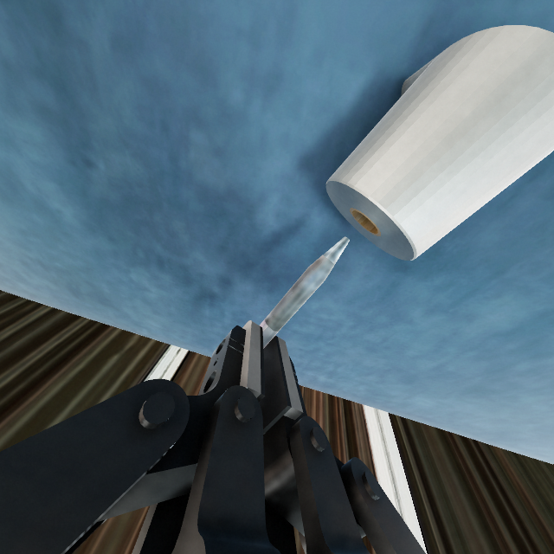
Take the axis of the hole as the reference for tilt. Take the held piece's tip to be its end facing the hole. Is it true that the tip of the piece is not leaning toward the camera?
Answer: Yes
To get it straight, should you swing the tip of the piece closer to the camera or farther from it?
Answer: closer
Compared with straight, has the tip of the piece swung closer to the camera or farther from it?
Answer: farther
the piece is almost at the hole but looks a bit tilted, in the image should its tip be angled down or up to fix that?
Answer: its tip should be angled down.
